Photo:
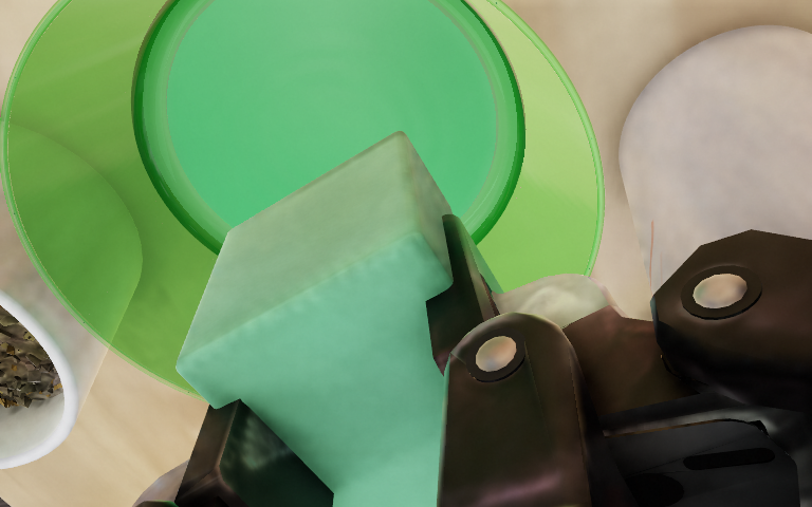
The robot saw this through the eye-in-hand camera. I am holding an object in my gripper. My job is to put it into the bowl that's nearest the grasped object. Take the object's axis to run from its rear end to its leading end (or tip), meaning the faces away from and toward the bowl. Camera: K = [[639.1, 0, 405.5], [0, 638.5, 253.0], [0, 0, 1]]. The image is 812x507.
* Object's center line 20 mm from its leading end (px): (425, 394)
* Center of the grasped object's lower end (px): (417, 326)
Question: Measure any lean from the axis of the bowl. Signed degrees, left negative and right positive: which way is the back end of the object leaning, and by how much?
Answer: +2.8°
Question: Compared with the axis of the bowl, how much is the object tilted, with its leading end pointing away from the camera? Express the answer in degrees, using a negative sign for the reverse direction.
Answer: 8.7
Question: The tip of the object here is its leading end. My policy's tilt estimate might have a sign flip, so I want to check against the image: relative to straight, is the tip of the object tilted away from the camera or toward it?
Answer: The tip is tilted away from the camera.
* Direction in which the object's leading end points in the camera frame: [-0.05, -0.49, 0.87]
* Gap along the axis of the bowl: 12.3 mm
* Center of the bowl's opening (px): (307, 242)
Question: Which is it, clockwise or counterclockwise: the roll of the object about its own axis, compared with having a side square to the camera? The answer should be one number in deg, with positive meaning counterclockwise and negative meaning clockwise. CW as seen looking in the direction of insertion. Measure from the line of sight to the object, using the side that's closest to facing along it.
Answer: 25.1
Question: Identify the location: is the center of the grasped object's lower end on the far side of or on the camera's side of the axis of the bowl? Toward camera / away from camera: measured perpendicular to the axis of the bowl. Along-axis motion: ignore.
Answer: Far side
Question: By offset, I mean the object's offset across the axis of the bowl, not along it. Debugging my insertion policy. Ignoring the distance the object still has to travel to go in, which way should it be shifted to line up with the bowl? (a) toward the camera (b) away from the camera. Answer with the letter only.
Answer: a
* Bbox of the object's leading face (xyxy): [225, 125, 576, 472]
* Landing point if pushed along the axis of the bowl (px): (418, 286)
